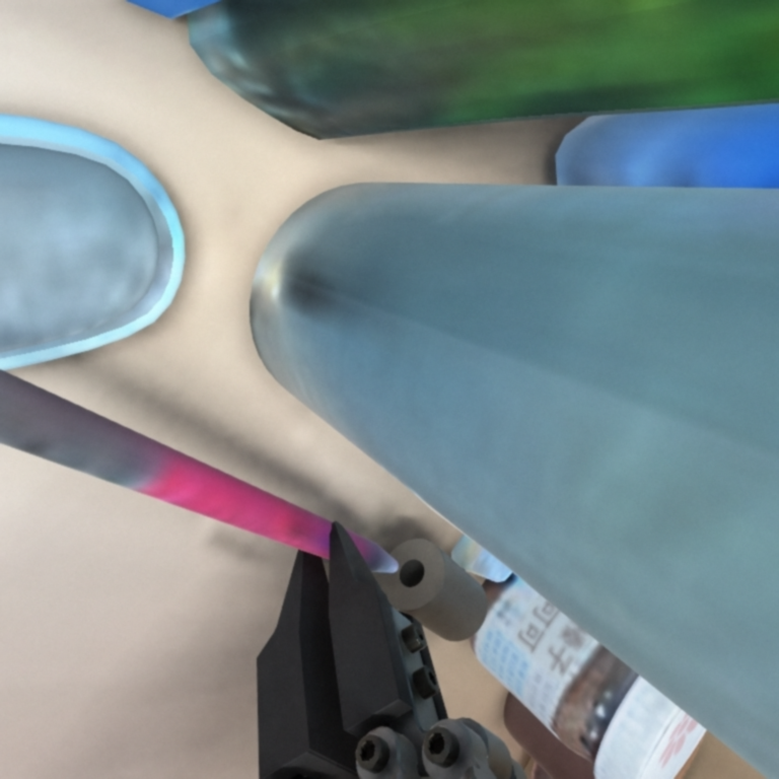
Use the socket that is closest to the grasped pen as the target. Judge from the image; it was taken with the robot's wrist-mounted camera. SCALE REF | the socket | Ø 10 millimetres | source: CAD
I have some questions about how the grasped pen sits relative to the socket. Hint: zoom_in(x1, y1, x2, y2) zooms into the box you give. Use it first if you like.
zoom_in(360, 520, 470, 630)
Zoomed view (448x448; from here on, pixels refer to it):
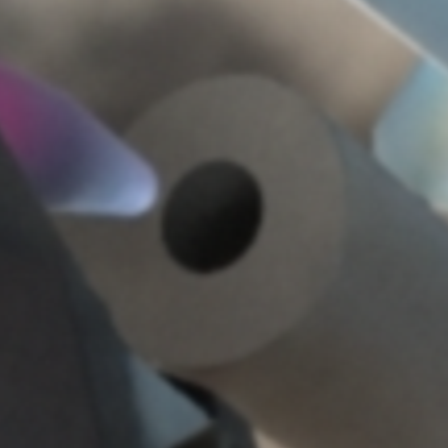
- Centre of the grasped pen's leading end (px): [134, 187]
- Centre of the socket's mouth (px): [211, 215]
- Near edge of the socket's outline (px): [251, 245]
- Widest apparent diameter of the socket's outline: 118 px
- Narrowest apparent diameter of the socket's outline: 96 px
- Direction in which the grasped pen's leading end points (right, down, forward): [0.42, 0.42, 0.80]
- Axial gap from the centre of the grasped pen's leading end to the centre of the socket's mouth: 11.7 mm
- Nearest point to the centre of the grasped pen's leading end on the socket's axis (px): [147, 167]
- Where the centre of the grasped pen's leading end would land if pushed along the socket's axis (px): [198, 235]
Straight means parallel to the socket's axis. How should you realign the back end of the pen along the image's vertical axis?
Tilt it up
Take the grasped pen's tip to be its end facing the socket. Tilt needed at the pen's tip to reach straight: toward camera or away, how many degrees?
Toward, 10°
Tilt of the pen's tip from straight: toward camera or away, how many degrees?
Away, 10°
